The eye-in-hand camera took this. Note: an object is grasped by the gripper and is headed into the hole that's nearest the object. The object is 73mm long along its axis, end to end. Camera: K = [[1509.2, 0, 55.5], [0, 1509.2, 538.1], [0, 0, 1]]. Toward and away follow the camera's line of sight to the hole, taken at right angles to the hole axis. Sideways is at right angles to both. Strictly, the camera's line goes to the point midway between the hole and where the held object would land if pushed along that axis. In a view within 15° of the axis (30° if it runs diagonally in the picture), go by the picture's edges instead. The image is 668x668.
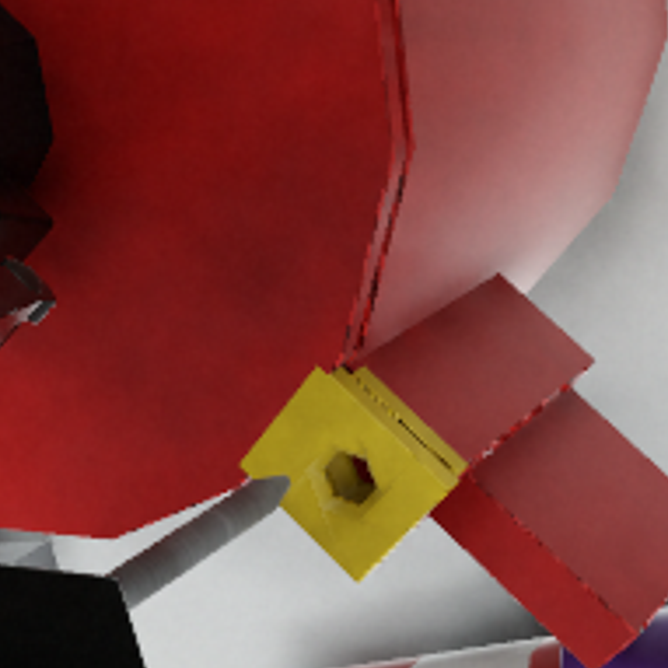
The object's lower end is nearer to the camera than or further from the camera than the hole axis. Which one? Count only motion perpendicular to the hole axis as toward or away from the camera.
nearer
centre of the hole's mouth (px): (343, 482)
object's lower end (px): (285, 480)
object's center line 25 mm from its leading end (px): (149, 571)
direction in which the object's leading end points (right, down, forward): [0.61, -0.36, 0.71]
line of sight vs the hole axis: 36.0 degrees
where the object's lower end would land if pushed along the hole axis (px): (351, 435)
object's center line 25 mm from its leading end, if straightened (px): (148, 575)
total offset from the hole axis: 6.0 mm
